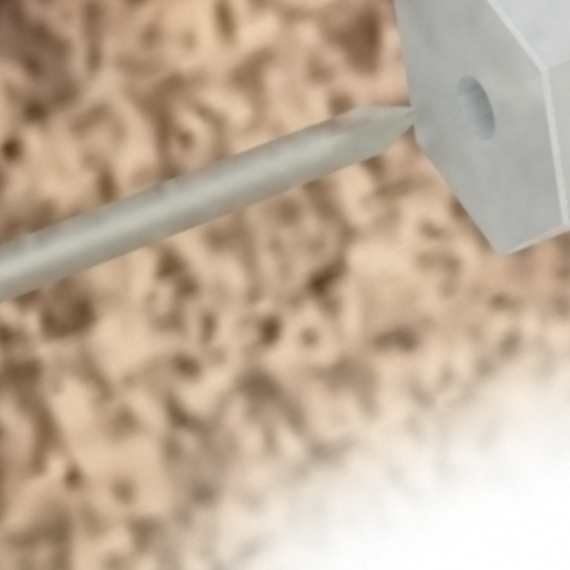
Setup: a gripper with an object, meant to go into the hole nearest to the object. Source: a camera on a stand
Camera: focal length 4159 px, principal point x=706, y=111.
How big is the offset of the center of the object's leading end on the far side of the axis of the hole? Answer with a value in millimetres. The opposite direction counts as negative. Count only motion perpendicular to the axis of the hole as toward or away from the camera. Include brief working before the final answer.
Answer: Leading end at x=414, y=113, hole at x=476, y=108
Gap along the axis ≈ 4.8 mm
Pushed straight in, it lands at x=456, y=97
Its miss has a component of 14.6 px further from the camera
Scale that way ≈ 4.45 px/mm
Offset = 14.6 / 4.45 = 3.3 mm
So: 3.3

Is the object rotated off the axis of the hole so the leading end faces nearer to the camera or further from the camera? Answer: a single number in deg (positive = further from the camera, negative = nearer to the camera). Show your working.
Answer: Leading end at x=414, y=113
30 mm back along its center line: x=129, y=225
If it were straight, that would be at x=137, y=215
The difference has a component of 13.1 px further from the camera
At about 3.8 px/mm, that's 13.1 / 3.8 = 3.4 mm
Its back end leans asin(3.4 / 30) = 7° that way, so its leading end points nearer to the camera
So: -7

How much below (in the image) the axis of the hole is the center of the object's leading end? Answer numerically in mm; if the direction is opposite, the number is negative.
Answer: -1.6

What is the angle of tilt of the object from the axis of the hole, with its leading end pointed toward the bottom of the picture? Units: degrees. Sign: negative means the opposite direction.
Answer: -1

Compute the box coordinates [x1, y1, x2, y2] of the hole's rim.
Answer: [458, 75, 494, 140]

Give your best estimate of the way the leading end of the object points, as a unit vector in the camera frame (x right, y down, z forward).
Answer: [0.86, -0.35, 0.37]

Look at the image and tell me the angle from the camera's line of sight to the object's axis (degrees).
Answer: 72

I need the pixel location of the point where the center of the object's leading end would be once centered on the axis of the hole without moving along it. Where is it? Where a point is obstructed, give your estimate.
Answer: x=433, y=123

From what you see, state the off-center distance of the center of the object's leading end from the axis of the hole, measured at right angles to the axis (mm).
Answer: 3.7
